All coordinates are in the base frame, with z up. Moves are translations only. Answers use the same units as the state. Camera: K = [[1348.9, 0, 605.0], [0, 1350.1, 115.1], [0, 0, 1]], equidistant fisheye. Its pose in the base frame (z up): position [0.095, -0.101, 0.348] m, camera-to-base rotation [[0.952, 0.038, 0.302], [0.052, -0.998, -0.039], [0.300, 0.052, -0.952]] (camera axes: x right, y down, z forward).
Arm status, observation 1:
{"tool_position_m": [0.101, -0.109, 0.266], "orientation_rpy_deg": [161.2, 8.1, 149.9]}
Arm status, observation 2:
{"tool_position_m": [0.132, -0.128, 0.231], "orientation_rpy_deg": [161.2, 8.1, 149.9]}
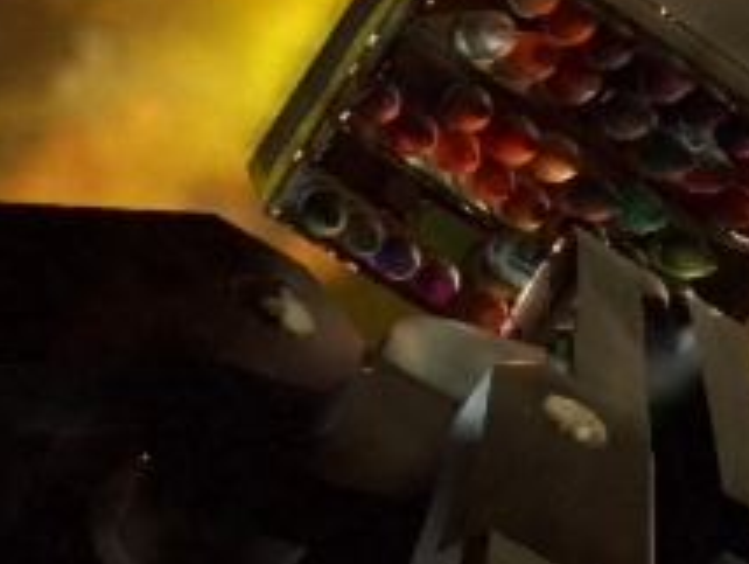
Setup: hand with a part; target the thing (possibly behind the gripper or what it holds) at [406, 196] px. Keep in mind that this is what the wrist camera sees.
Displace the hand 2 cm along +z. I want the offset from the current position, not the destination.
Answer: [0.000, 0.000, 0.020]
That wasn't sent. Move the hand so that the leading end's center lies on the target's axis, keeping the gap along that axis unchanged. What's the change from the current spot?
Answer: [-0.001, -0.002, 0.000]
